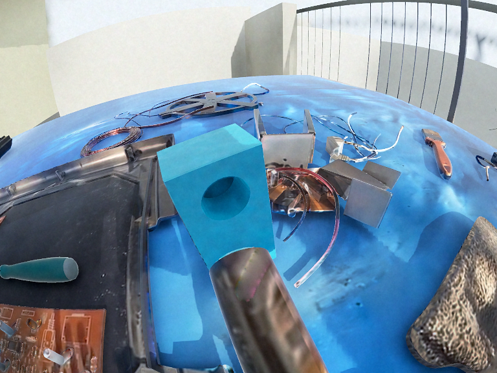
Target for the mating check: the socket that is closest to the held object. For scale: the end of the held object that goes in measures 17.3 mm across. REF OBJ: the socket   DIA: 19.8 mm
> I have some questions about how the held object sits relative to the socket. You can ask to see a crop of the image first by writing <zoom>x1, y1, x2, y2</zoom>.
<zoom>90, 83, 380, 373</zoom>
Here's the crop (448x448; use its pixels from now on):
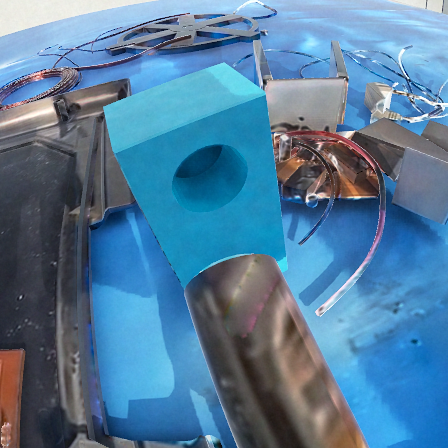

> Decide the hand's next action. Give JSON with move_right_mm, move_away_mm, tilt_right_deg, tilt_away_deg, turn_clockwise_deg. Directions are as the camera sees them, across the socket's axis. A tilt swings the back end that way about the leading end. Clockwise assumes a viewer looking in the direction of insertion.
{"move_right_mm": 6.8, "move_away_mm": 4.0, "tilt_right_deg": 8, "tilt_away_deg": -9, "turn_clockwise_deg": 0}
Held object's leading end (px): (228, 274)
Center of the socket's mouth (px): (211, 180)
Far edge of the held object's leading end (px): (241, 288)
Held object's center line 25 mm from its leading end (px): (284, 406)
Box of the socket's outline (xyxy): [171, 144, 247, 212]
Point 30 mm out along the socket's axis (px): (269, 268)
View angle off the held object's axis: 65 deg
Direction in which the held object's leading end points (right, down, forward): [-0.35, -0.67, 0.65]
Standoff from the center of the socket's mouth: 29 mm
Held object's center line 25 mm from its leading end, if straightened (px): (301, 395)
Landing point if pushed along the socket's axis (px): (180, 183)
